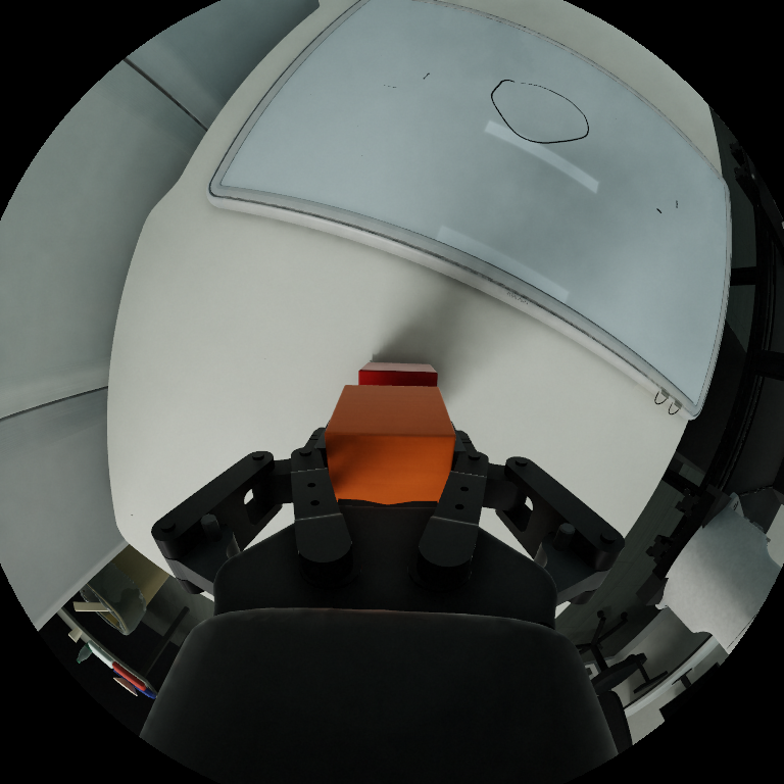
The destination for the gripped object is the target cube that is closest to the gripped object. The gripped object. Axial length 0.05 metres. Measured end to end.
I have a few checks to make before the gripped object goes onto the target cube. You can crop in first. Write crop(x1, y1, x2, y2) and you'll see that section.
crop(300, 340, 480, 520)
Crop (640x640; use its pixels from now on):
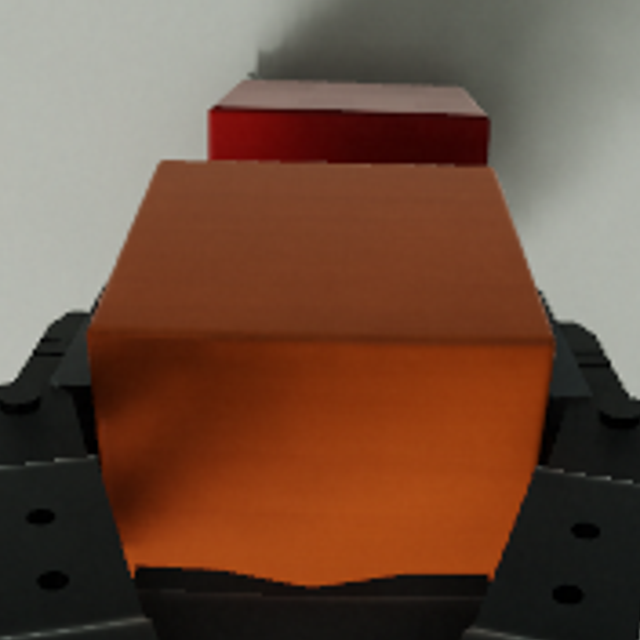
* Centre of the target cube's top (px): [344, 249]
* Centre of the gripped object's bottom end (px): [323, 308]
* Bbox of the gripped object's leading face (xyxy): [157, 157, 495, 438]
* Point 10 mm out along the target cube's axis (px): [343, 264]
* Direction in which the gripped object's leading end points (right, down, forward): [0.01, -0.39, 0.92]
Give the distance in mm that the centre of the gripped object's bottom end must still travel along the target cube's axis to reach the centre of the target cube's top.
Unclear from nearly end-on: about 19 to 38 mm. A look from the side would settle it.
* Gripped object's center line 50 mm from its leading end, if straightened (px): [307, 447]
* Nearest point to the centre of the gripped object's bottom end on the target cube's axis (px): [341, 291]
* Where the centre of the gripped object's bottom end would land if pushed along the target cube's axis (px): [328, 264]
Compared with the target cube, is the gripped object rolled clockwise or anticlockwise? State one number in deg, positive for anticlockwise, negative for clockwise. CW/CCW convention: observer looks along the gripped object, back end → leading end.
0
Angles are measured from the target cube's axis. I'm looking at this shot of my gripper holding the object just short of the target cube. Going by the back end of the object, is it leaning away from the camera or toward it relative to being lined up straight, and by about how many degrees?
Away from the camera, 11°
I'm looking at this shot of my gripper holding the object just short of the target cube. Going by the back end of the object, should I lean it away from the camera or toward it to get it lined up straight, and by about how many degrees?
Toward the camera, 11°
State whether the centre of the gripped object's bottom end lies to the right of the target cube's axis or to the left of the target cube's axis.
Left
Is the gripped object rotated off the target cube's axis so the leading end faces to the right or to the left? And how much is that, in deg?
Left, 2°
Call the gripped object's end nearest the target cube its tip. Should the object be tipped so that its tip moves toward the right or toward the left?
Its tip should move toward the right.
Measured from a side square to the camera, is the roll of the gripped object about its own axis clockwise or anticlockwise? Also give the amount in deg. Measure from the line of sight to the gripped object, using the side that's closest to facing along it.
Anticlockwise, 1°
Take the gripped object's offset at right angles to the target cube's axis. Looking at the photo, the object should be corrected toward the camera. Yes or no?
Yes
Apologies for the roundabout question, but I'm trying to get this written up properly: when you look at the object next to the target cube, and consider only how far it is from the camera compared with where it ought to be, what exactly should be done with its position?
Move it closer to the camera
